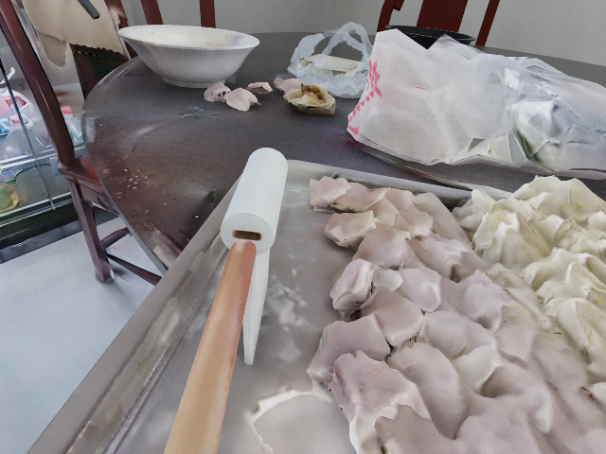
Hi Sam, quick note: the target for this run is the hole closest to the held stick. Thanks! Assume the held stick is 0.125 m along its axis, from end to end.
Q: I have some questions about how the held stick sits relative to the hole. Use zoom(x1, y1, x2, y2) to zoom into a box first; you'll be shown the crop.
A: zoom(180, 170, 300, 290)
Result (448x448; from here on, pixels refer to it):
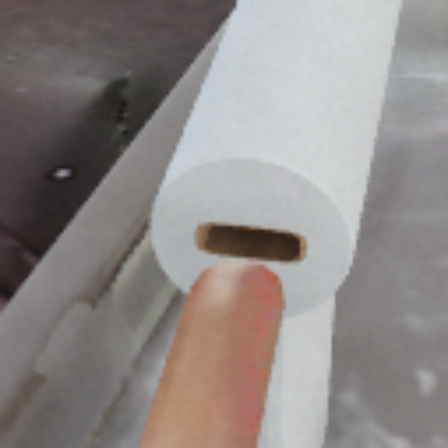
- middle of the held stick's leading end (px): (244,272)
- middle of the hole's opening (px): (250,243)
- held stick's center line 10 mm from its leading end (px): (220,364)
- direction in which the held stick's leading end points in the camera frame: [0.03, -0.59, 0.80]
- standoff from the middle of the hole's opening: 8.1 mm
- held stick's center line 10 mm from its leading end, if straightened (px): (217,361)
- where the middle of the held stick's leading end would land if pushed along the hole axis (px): (262,211)

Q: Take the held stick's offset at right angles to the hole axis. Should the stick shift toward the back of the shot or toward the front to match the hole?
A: Toward the back

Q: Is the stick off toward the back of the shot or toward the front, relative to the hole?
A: Toward the front

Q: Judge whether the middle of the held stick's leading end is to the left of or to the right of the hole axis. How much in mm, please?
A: 0.1 mm right

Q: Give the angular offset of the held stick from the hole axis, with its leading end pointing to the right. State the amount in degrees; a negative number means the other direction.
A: -1
